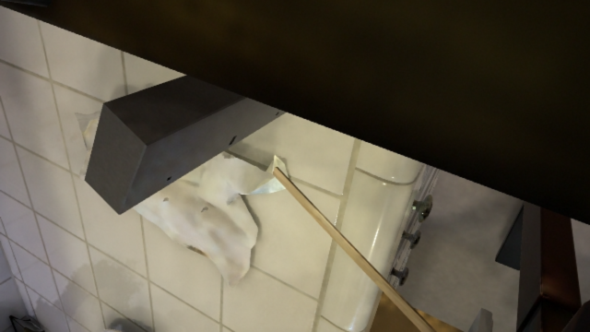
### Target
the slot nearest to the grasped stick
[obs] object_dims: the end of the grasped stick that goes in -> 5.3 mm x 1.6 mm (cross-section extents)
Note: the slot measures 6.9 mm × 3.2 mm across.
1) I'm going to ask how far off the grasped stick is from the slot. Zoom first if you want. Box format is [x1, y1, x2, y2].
[220, 90, 340, 210]
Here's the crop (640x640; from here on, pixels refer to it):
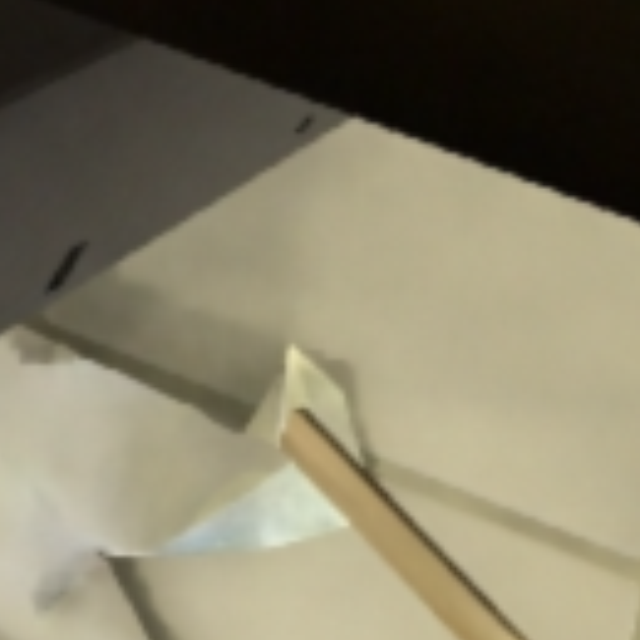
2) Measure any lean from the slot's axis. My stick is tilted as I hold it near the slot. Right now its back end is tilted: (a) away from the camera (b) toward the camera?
b
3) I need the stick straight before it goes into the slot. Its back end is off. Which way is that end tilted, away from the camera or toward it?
Toward the camera.
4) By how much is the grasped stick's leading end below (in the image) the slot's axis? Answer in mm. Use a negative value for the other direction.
-3.7
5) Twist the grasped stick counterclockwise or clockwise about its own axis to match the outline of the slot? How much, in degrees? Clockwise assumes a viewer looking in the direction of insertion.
Hard to tell from this view: somewhere between 17° clockwise and 23° counterclockwise. A closer look or another angle would help.
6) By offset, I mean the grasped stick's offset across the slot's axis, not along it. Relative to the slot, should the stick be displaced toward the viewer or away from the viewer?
Away from the viewer
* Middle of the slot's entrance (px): x=66, y=267
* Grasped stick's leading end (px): x=289, y=424
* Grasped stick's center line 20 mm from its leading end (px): x=431, y=571
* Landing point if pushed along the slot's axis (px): x=86, y=232
